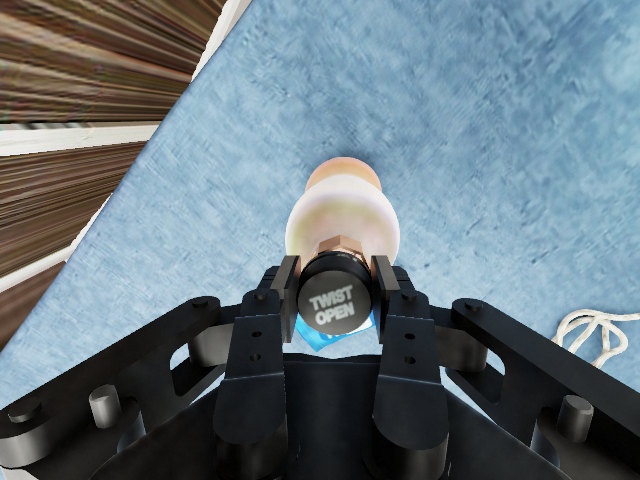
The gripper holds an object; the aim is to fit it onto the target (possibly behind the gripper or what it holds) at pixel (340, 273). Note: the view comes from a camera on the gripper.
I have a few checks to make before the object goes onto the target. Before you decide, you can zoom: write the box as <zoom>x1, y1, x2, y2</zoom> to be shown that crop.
<zoom>280, 210, 410, 340</zoom>
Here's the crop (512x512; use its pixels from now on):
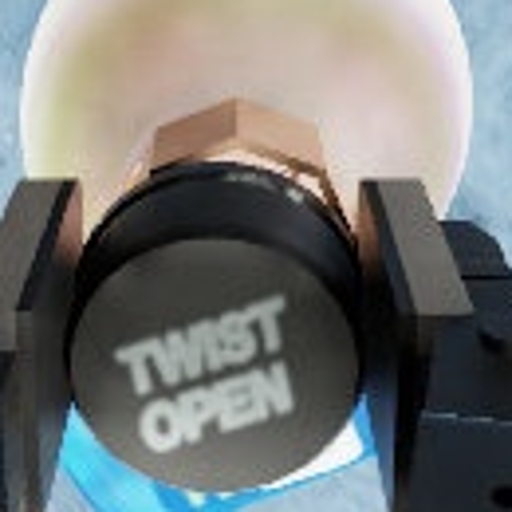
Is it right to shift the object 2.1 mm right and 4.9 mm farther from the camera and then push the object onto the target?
No. That move goes the wrong way. Move the object 2.1 mm right and 4.9 mm closer to the camera. Then guide it straight on.
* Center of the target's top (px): (238, 249)
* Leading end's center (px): (219, 296)
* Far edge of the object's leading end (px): (219, 423)
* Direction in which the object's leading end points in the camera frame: [0.06, -0.32, 0.95]
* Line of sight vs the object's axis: 26.2°
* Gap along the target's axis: 2.0 mm
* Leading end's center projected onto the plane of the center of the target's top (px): (219, 288)
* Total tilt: 0.8°
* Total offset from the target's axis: 5.3 mm
